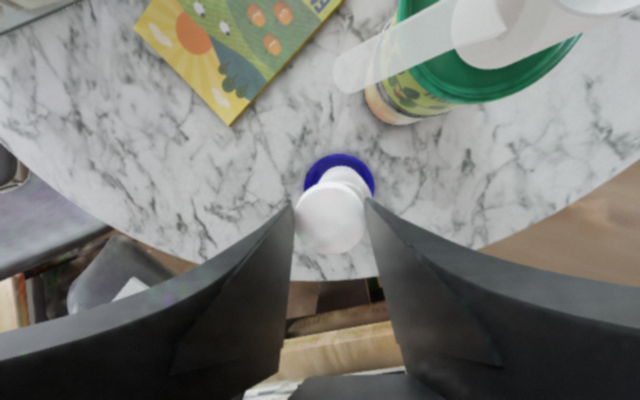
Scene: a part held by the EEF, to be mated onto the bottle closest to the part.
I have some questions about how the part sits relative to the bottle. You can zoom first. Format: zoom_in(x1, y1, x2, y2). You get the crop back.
zoom_in(250, 160, 380, 290)
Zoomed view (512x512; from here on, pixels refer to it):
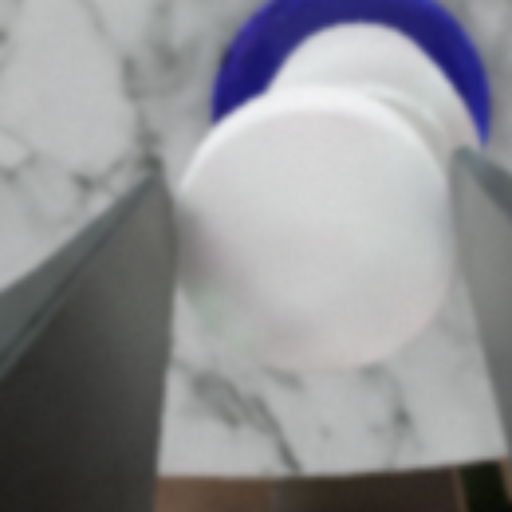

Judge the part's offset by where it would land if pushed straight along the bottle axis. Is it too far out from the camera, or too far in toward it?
Too far in toward the camera, 1.3 mm.

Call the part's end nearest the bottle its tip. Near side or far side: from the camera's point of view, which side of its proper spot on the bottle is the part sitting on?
Near side
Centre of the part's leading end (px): (313, 215)
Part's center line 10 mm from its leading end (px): (315, 238)
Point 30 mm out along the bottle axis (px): (363, 251)
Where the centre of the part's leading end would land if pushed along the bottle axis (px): (317, 188)
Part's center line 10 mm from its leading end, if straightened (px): (311, 234)
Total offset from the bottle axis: 8.7 mm
